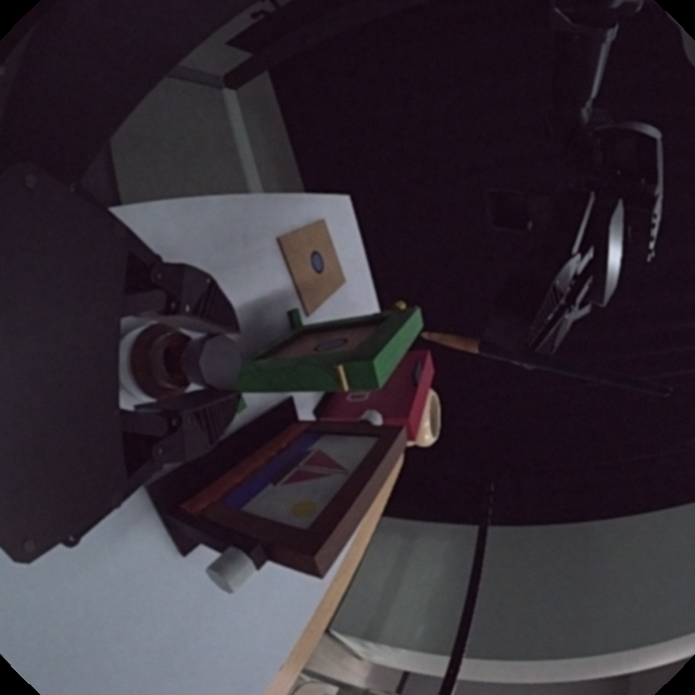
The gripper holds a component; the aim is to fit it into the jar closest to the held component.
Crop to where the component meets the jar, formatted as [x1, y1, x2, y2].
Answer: [140, 310, 250, 420]
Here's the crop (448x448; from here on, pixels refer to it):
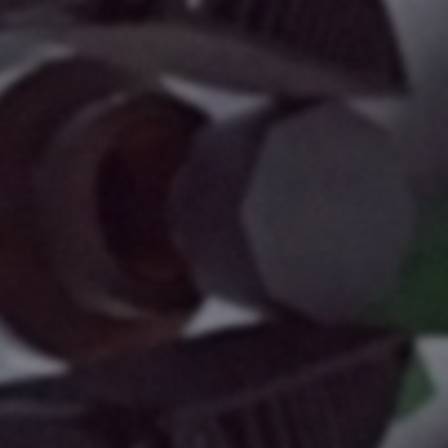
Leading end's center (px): [218, 210]
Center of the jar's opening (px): [162, 202]
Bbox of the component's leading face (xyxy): [164, 145, 269, 275]
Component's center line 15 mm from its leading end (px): [274, 211]
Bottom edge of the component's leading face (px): [224, 275]
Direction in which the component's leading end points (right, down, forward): [-0.88, 0.03, 0.47]
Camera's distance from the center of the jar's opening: 20.4 cm
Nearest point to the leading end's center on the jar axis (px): [171, 201]
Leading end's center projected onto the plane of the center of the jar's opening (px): [208, 211]

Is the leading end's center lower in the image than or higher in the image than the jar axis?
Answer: Lower

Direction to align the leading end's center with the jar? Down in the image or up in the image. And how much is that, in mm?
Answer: 2.3 mm up

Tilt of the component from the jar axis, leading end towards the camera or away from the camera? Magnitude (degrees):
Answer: 1° away

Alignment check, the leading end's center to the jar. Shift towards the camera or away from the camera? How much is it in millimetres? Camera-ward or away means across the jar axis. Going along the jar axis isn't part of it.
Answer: 8.4 mm towards

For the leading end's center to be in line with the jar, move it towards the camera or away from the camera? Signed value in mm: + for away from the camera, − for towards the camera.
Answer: -8.4
